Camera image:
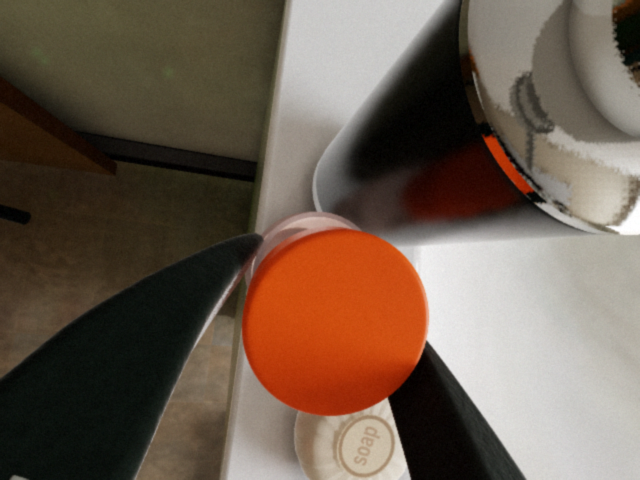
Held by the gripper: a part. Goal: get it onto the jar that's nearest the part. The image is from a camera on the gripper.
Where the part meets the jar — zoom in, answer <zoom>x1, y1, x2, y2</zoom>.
<zoom>180, 110, 540, 470</zoom>
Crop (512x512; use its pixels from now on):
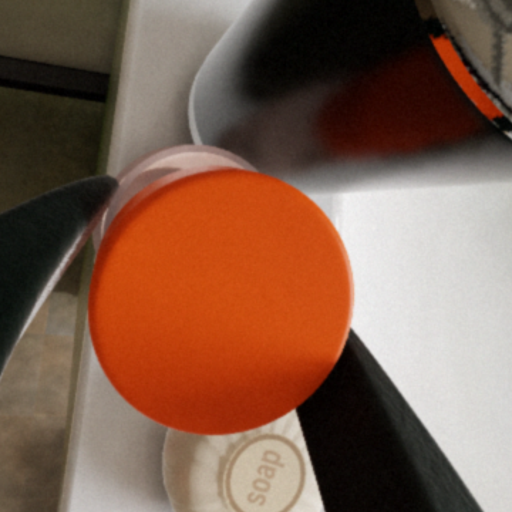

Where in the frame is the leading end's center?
(212, 282)

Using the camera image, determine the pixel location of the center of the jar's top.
(197, 237)

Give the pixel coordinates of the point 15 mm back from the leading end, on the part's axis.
(226, 303)

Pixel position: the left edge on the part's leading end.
(92, 284)

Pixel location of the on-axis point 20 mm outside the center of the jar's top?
(217, 242)

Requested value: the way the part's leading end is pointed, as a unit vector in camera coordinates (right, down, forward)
[-0.16, -0.09, 0.98]

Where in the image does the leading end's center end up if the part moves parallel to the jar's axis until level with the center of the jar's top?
(196, 272)

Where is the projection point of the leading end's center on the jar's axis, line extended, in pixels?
(213, 241)

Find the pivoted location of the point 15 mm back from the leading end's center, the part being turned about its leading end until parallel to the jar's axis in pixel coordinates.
(231, 293)

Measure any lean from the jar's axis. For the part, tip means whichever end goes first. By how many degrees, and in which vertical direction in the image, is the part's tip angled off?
8.0° up

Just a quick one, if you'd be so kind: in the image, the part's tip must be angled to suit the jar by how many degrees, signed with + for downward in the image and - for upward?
+8.0°

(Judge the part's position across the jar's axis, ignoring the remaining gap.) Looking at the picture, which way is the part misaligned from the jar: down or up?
Down

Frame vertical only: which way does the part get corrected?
Toward the top
